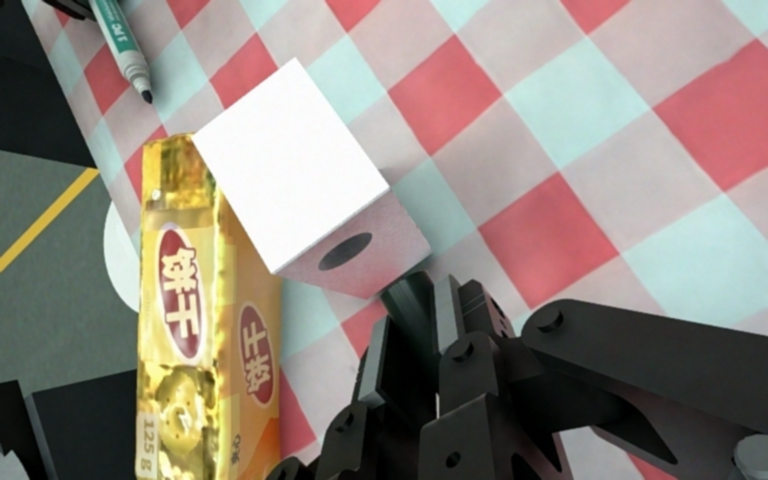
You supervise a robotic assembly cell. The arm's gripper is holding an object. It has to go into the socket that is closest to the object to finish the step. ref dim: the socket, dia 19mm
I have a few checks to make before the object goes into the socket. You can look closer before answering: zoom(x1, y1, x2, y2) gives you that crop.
zoom(240, 150, 470, 380)
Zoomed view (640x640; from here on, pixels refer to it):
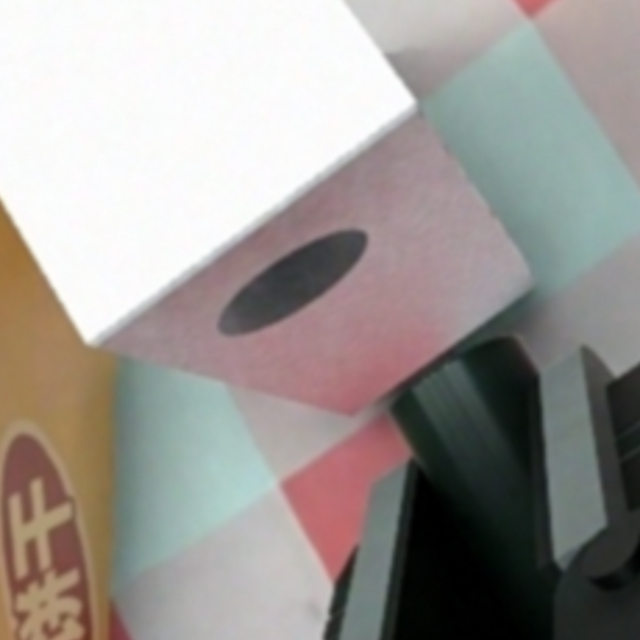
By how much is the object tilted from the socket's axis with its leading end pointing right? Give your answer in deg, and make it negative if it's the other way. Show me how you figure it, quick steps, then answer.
Leading end at (452, 372)
10 mm back along its center line: (501, 454)
If it were straight, that would be at (506, 451)
The difference has a component of 6.0 px left
At about 9.65 px/mm, that's 6.0 / 9.65 = 0.6 mm
Its back end leans asin(0.6 / 10) = 3° that way, so its leading end points right
=> +3
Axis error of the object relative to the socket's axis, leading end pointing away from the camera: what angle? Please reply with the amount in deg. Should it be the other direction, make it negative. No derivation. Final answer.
-1
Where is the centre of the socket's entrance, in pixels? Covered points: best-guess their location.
(294, 283)
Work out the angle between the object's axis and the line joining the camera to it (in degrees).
80 degrees
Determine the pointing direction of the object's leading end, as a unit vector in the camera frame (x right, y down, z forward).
[-0.50, -0.82, 0.27]
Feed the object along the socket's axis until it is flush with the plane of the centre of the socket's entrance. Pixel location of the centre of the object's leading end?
(362, 241)
